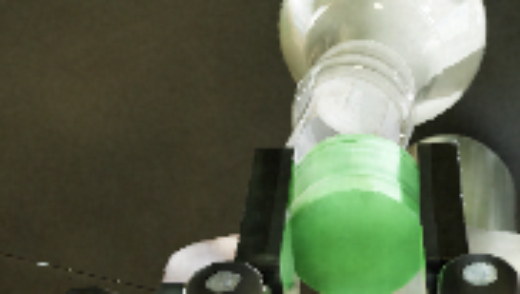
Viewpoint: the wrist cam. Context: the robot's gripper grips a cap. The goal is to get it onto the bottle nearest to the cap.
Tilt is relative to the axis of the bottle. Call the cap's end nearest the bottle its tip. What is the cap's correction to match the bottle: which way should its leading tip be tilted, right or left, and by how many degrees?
Right, 9.1 degrees
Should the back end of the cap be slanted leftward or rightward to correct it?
It should be slanted leftward.
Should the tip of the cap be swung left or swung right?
It should be swung right.
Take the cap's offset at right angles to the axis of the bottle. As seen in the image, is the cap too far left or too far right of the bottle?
Too far right
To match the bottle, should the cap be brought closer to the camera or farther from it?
Closer
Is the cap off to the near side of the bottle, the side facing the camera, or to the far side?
far
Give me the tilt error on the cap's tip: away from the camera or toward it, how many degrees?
Toward the camera, 5.6°
